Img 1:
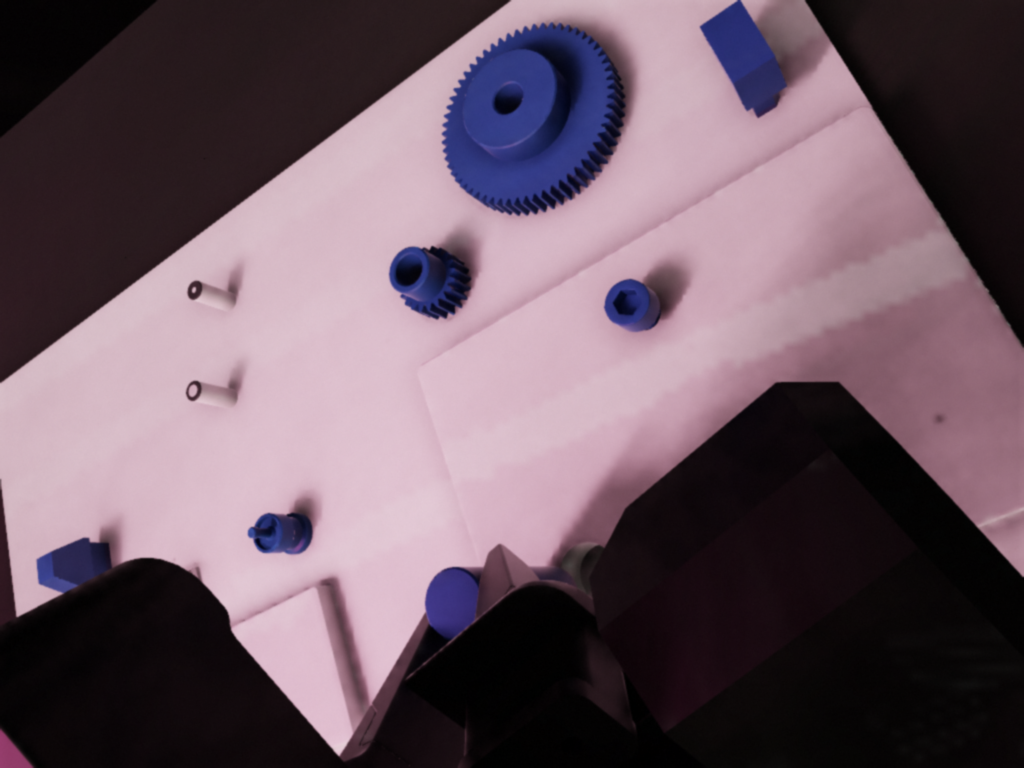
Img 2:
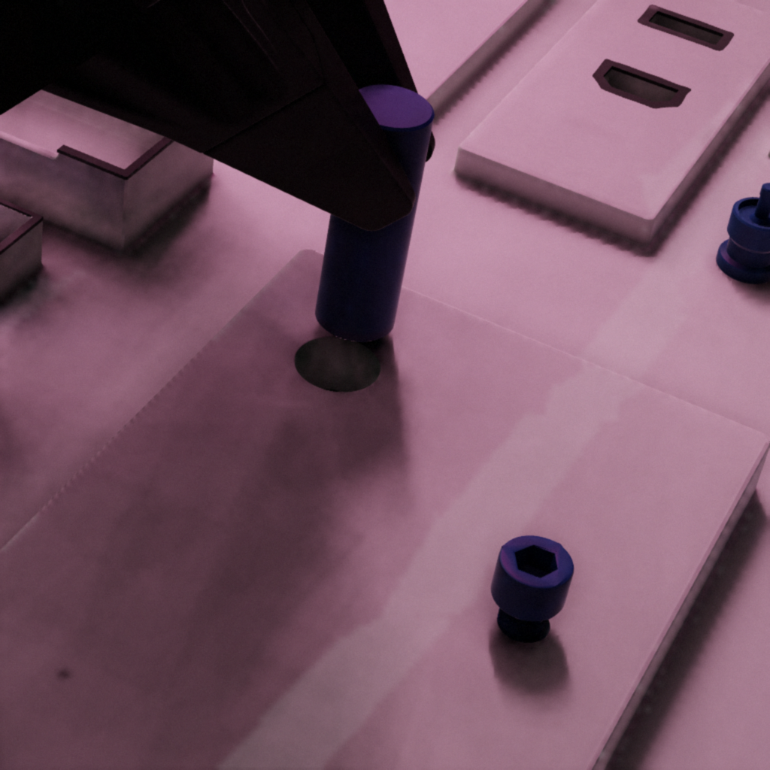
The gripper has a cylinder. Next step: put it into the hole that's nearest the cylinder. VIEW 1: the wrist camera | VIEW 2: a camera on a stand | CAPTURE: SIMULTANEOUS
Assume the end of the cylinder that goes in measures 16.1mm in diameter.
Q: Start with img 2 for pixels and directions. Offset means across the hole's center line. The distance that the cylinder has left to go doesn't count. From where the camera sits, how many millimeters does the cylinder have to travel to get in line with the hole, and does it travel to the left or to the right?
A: 2.0 mm, to the left
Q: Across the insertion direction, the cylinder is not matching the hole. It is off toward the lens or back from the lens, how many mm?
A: Back from the lens, 10.6 mm.
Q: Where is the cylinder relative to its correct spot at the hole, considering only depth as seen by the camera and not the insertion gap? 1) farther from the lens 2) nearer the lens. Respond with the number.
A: 1
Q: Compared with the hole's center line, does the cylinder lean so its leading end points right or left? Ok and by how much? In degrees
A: Left, 1°
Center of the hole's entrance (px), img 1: (588, 574)
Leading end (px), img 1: (552, 596)
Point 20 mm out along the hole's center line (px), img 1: (556, 575)
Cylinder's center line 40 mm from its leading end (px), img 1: (474, 601)
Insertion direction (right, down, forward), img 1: [0.47, 0.18, 0.86]
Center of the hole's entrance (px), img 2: (337, 363)
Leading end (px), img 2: (354, 318)
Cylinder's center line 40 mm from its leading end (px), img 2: (385, 149)
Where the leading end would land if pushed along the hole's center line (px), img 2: (352, 332)
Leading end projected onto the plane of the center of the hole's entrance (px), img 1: (558, 595)
